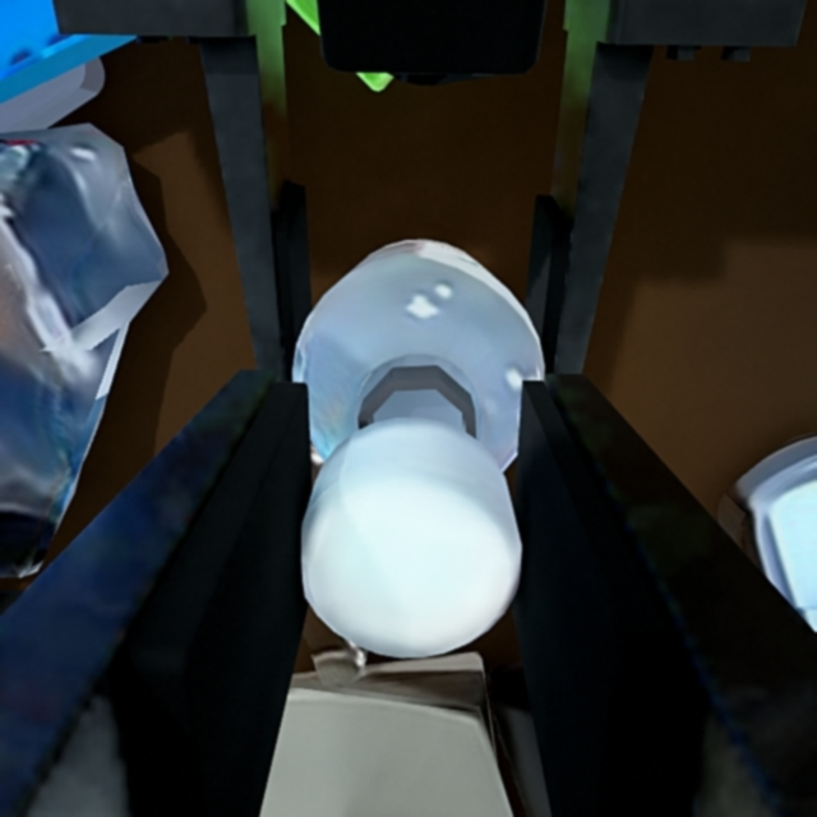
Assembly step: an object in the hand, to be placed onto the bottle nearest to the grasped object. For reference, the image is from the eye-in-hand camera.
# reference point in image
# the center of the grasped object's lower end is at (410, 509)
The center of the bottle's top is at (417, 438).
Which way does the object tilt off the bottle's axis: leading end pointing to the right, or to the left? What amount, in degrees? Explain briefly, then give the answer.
Leading end at (410, 509)
10 mm back along its center line: (409, 557)
If it were straight, that would be at (410, 550)
The difference has a component of 0.9 px to the left
At about 10.25 px/mm, that's 0.9 / 10.25 = 0.1 mm
Its back end leans asin(0.1 / 10) = 1° that way, so its leading end points to the right
=> 1° right

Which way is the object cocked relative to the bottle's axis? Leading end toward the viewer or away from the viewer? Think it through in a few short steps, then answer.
If it were straight, the object would be seen about 23° from end-on
It's seen about 28° from end-on
Its back end leans 28 - 23 = 5° away from the viewer, so its leading end points toward the viewer
=> Toward

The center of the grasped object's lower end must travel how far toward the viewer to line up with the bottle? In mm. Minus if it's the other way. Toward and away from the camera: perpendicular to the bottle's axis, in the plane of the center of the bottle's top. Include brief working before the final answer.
Leading end at (410, 509), bottle at (417, 438)
Gap along the axis ≈ 20.5 mm
Pushed straight on, it lands at (412, 450)
Its miss has a component of 12.5 px away from the viewer
Scale that way ≈ 6.93 px/mm
Offset = 12.5 / 6.93 = 1.8 mm
=> +1.8

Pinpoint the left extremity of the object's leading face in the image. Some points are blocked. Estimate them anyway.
(311, 508)

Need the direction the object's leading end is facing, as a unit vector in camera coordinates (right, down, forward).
[0.02, -0.34, 0.94]
